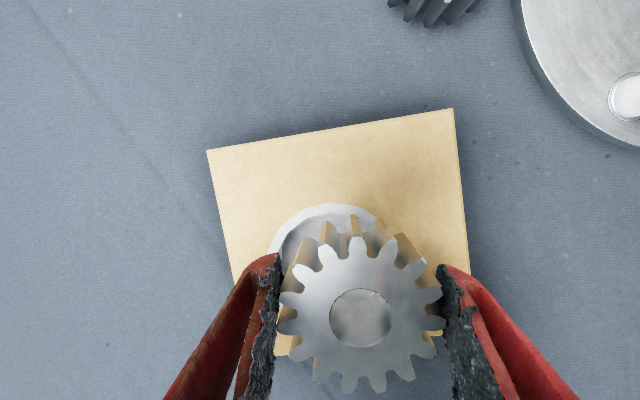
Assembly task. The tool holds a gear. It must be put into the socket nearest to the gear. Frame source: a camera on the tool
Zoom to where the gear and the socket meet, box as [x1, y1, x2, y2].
[180, 90, 490, 400]
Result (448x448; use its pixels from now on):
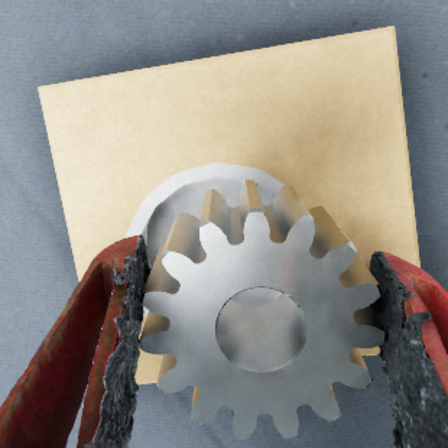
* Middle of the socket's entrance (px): (222, 261)
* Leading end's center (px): (253, 273)
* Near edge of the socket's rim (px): (217, 176)
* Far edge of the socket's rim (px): (227, 341)
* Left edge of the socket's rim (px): (137, 265)
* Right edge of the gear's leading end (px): (351, 269)
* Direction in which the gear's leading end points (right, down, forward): [0.05, -0.15, 0.99]
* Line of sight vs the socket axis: 20°
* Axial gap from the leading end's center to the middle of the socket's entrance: 18 mm
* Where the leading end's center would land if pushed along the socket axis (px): (249, 246)

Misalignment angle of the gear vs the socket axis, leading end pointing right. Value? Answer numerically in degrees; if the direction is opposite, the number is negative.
0

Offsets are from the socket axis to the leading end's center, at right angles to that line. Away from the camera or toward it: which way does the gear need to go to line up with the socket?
away
